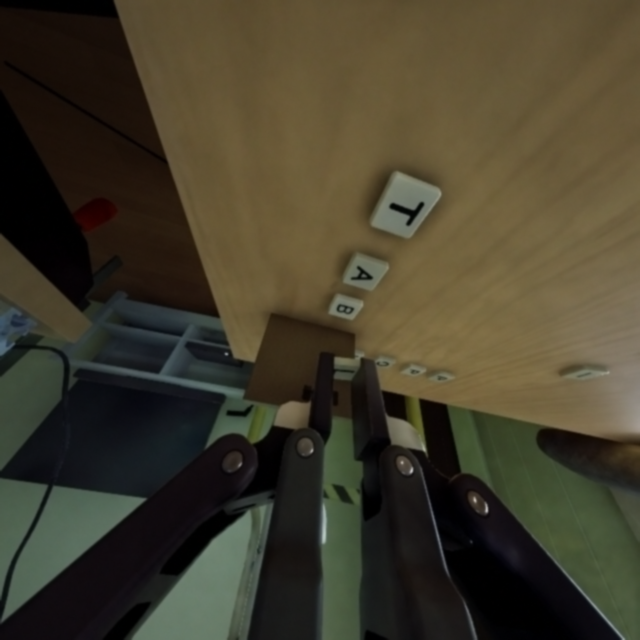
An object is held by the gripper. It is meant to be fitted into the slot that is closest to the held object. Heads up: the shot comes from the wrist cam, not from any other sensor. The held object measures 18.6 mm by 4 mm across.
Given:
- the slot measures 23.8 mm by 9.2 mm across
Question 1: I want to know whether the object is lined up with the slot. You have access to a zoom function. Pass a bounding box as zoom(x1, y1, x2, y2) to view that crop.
zoom(280, 330, 380, 430)
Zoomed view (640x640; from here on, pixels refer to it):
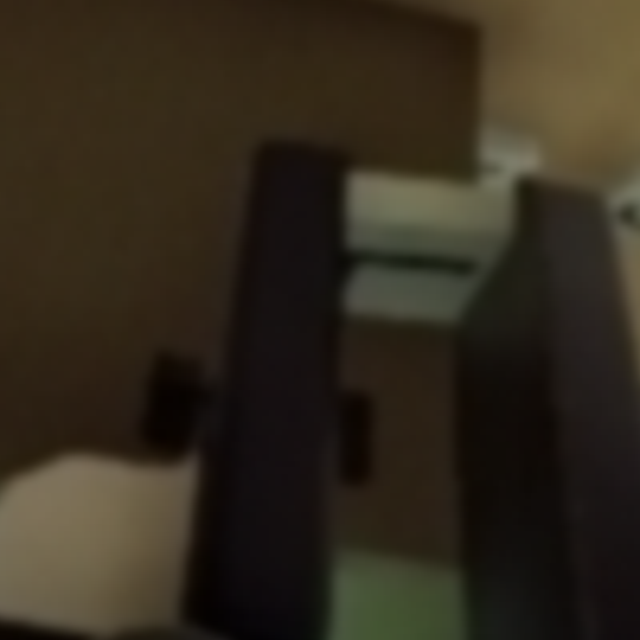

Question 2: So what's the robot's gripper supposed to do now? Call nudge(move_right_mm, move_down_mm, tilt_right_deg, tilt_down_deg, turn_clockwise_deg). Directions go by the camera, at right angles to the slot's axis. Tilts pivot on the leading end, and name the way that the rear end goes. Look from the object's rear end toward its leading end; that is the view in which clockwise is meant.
nudge(-3.1, 5.6, 7, 6, 4)

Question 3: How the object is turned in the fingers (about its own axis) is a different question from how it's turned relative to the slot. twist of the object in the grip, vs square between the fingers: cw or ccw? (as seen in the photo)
ccw

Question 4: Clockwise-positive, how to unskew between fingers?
+5°
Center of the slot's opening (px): (260, 419)
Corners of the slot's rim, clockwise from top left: (154, 351), (374, 395), (367, 489), (138, 445)
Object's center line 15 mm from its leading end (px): (414, 221)
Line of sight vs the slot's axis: 18°
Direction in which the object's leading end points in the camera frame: [-0.13, 0.61, 0.78]
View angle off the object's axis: 25°
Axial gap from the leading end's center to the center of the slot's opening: 26 mm
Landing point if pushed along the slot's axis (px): (289, 364)
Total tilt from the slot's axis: 9°
